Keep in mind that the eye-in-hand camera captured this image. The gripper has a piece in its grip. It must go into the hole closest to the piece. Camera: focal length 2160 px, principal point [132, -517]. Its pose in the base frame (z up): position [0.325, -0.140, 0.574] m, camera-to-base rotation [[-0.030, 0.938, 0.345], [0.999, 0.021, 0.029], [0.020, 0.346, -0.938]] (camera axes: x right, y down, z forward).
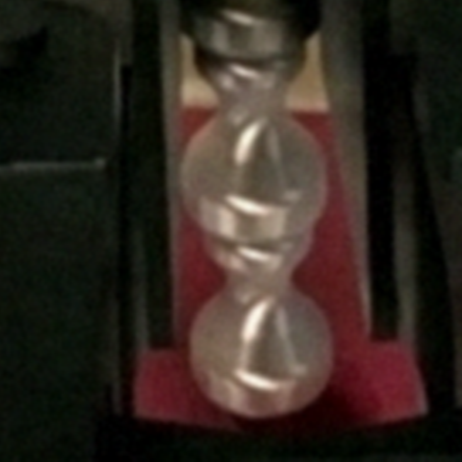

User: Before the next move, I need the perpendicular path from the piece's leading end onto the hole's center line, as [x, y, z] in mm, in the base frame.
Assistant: [0.2, 3.5, 0.4]
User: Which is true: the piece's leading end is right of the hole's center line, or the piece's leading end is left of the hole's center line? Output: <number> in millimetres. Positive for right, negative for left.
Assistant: -3.6
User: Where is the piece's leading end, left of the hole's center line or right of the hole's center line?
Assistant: left
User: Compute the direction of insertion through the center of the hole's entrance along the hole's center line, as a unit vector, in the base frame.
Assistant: [1.00, -0.07, 0.00]
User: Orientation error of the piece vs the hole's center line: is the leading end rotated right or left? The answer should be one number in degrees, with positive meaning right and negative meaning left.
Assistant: 8
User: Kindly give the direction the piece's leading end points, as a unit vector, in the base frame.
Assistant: [1.00, 0.08, 0.01]
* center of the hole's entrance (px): [303, 401]
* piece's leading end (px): [262, 372]
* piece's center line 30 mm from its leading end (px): [251, 43]
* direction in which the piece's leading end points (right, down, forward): [0.05, 0.94, 0.33]
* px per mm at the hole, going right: 12.9
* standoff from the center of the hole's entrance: 2.3 mm
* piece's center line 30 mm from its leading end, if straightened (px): [310, 47]
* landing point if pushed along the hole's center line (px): [258, 395]
